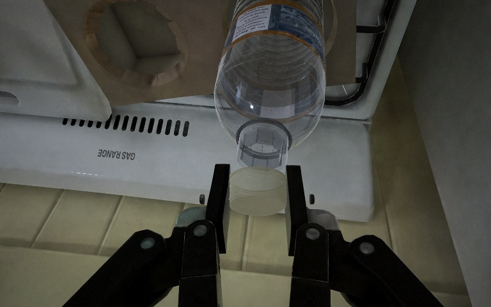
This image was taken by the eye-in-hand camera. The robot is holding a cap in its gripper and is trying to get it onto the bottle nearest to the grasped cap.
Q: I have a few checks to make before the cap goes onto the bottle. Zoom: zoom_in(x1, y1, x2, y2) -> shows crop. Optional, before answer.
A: zoom_in(210, 120, 320, 230)
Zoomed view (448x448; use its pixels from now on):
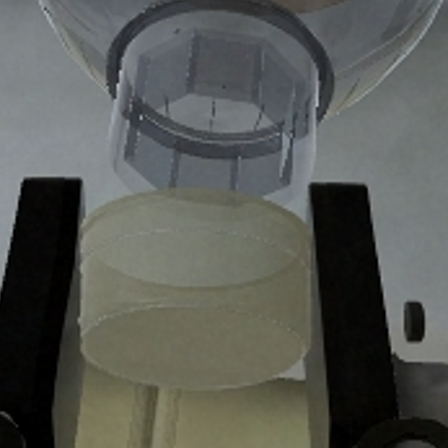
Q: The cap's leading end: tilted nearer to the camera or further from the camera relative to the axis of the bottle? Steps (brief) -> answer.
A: If it were straight, the cap would be seen about 53° from end-on
It's seen about 64° from end-on
Its rear end leans 64 - 53 = 11° further from the camera, so its leading end points nearer to the camera
Answer: Nearer
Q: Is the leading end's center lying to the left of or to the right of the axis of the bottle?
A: Left
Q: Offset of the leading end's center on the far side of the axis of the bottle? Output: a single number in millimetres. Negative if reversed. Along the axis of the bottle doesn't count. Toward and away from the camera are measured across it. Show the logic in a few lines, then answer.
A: Leading end at [194, 243], bottle at [211, 149]
Gap along the axis ≈ 10.8 mm
Pushed straight on, it lands at [202, 172]
Its miss has a component of 23.7 px further from the camera
Scale that way ≈ 5.44 px/mm
Offset = 23.7 / 5.44 = 4.4 mm
Answer: 4.4
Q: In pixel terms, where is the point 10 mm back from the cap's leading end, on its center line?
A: [192, 323]
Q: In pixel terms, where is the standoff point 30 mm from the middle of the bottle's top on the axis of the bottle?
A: [186, 363]
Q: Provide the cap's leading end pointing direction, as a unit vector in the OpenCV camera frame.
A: [0.04, -0.87, 0.50]
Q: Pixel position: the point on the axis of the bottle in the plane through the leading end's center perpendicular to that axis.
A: [202, 220]
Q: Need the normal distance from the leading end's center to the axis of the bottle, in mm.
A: 4.4
